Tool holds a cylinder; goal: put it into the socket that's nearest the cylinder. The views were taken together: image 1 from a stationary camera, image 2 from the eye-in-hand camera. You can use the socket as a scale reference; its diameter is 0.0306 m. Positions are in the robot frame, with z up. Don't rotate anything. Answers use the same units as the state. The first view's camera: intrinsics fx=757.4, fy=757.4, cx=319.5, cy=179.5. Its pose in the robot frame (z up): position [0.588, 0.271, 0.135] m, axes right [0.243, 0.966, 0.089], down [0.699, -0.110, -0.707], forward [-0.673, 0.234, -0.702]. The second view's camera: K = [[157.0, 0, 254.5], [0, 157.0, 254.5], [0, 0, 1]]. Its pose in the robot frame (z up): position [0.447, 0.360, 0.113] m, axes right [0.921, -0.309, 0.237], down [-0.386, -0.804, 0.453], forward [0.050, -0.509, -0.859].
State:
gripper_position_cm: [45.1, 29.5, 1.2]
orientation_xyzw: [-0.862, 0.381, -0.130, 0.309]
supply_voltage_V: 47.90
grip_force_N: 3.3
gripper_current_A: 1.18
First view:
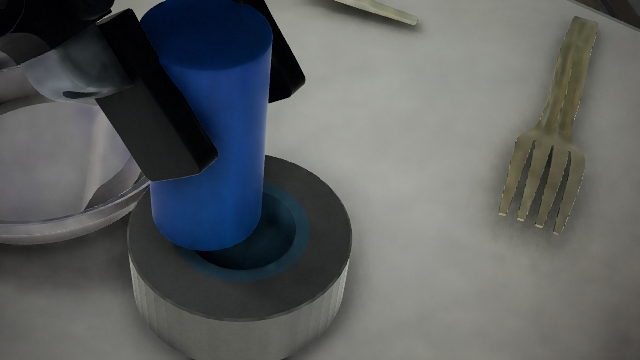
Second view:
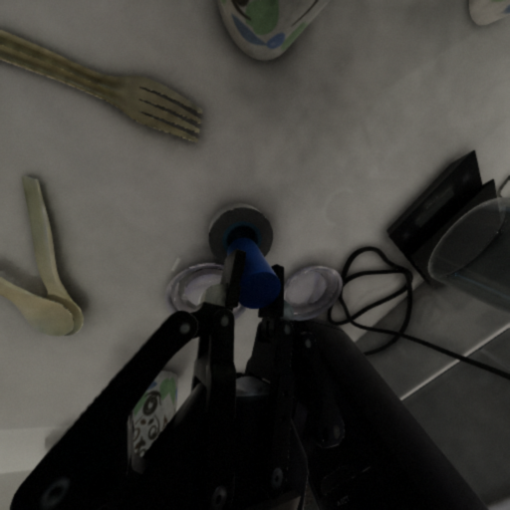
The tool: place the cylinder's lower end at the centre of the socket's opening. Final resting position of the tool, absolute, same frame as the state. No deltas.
[45.5, 30.4, 0.8]
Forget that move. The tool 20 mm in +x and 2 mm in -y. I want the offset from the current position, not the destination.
[2.0, -0.2, 0.0]
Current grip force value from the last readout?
3.3 N
